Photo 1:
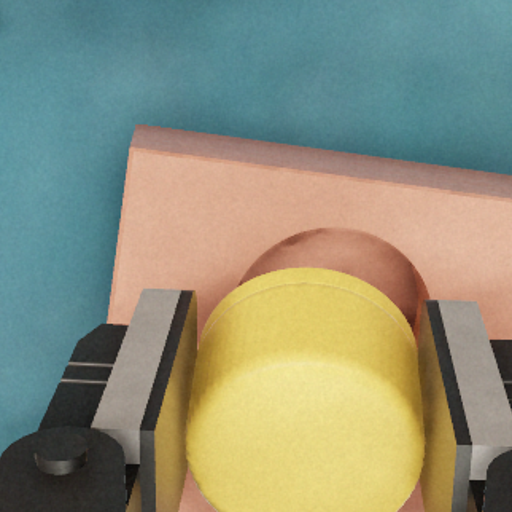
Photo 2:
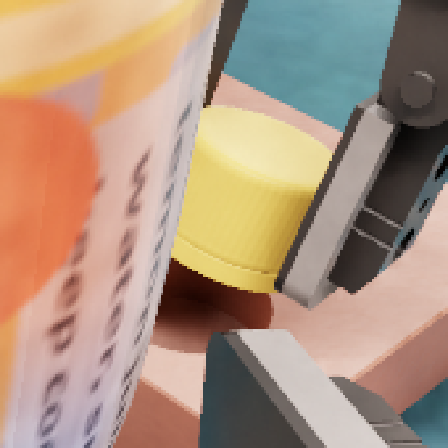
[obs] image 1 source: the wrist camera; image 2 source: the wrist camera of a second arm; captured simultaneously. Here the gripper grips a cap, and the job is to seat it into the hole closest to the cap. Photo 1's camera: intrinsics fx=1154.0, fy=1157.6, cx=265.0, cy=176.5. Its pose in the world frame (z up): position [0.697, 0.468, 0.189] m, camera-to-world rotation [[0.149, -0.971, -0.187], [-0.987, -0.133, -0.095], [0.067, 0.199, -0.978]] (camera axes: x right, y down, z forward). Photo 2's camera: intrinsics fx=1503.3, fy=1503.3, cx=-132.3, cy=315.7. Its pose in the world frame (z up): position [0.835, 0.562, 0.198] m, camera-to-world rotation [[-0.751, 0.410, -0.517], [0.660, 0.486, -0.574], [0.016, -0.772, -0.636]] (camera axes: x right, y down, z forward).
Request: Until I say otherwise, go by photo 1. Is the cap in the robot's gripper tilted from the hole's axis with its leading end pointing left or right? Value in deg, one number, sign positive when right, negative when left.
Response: +11

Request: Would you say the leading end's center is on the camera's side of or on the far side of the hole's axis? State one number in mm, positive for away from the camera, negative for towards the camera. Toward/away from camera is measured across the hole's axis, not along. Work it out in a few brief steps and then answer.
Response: Photo 1: leading end at (307, 363), hole at (330, 328)
Photo 2: leading end at (224, 243), hole at (187, 298)
Let g be the gap along the axis, d the offset away from photo 1's camera, and s the offset to the right in photo 1
s ≈ -4.8 mm
In photo 1 it looks 3.3 mm out along the axis: 0.35 g + 0.94 d + 0.04 s = 3.3
In photo 2 it looks 10.8 mm out along the axis: 0.79 g + 0.61 d + 0.07 s = 10.8
Solving: g = 15.8 mm, d = -2.2 mm
Final answer: -2.2

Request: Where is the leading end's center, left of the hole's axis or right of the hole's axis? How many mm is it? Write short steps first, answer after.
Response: Leading end at (307, 363), hole at (330, 328)
Gap along the axis ≈ 15.6 mm
Pushed straight in, it lands at (296, 326)
Its miss has a component of 31.7 px left
Scale that way ≈ 6.57 px/mm
Offset = 31.7 / 6.57 = 4.8 mm
Final answer: 4.8 mm left

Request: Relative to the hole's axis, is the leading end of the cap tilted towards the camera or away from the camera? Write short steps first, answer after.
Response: Leading end at (307, 363)
20 mm back along its center line: (303, 457)
If it were straight, that would be at (324, 421)
The difference has a component of 30.1 px away from the camera
At about 7.61 px/mm, that's 30.1 / 7.61 = 4.0 mm
Its rear end leans asin(4.0 / 20) = 12° that way, so its leading end points towards the camera
Final answer: Towards
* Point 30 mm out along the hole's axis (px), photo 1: (359, 406)
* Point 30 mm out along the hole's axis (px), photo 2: (213, 165)
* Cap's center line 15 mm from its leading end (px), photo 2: (258, 171)
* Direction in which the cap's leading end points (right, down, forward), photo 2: [-0.27, 0.81, 0.52]
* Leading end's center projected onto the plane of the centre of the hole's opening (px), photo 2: (210, 311)
